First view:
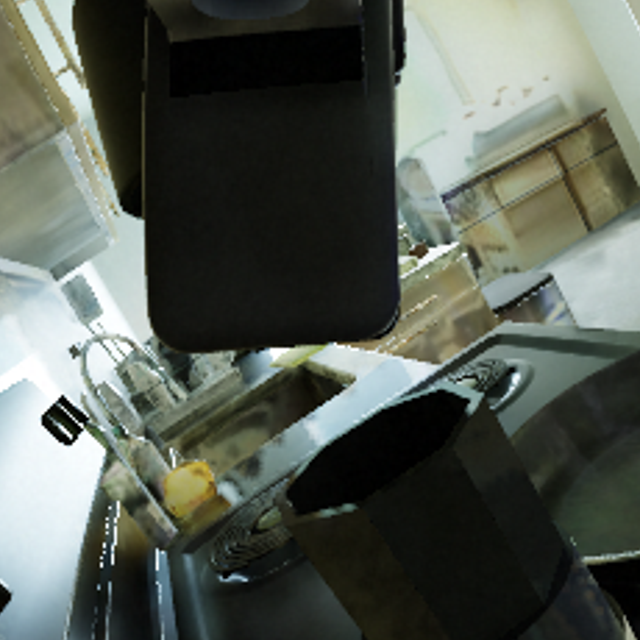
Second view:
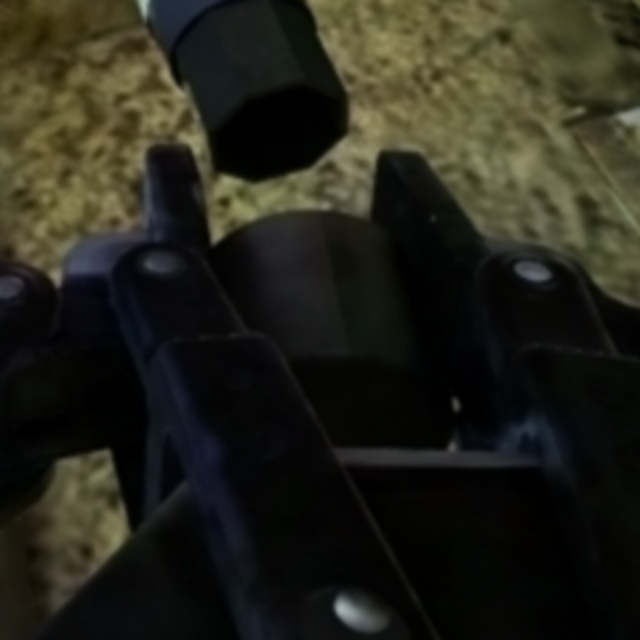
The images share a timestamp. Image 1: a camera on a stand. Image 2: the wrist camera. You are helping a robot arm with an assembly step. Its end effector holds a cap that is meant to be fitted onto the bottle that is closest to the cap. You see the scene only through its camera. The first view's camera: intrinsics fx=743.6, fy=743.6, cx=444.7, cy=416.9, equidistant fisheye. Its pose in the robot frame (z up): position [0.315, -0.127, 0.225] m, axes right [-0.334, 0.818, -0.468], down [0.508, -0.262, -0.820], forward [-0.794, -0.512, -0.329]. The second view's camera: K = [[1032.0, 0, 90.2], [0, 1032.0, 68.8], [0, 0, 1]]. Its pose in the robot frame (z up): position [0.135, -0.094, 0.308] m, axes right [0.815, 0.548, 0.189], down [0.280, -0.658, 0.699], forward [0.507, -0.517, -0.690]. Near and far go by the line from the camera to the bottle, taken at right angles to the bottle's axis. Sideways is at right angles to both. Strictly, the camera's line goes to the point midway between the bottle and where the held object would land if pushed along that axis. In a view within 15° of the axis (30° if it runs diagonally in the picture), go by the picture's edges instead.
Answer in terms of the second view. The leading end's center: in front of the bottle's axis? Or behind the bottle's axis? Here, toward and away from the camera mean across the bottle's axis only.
In front

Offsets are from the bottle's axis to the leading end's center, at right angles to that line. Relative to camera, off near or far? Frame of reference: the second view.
Near

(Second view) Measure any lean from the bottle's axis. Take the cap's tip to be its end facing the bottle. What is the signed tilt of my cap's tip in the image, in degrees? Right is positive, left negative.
8°

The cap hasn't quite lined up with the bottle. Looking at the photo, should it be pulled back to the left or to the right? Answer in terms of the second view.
It should be pulled back to the right.

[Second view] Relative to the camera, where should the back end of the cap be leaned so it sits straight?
Away from the camera

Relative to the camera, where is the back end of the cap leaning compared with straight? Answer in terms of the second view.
Toward the camera
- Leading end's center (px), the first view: [258, 164]
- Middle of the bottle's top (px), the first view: [373, 448]
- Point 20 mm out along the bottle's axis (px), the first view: [278, 290]
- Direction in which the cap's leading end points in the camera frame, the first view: [0.33, 0.94, 0.11]
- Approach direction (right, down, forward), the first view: [0.47, 0.82, 0.33]
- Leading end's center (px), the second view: [301, 288]
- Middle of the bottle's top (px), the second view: [278, 134]
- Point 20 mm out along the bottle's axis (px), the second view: [318, 227]
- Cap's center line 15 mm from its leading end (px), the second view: [316, 372]
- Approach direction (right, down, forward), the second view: [-0.19, -0.70, 0.69]
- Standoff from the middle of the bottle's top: 33.0 mm
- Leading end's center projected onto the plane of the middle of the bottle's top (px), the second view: [237, 123]
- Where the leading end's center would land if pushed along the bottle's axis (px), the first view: [400, 408]

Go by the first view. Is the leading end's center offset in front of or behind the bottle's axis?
Behind

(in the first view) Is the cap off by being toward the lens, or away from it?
Away from the lens, 7.7 mm.

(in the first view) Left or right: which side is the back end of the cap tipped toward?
Right

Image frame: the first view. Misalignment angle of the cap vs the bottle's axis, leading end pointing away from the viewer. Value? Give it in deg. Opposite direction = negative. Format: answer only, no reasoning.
-12
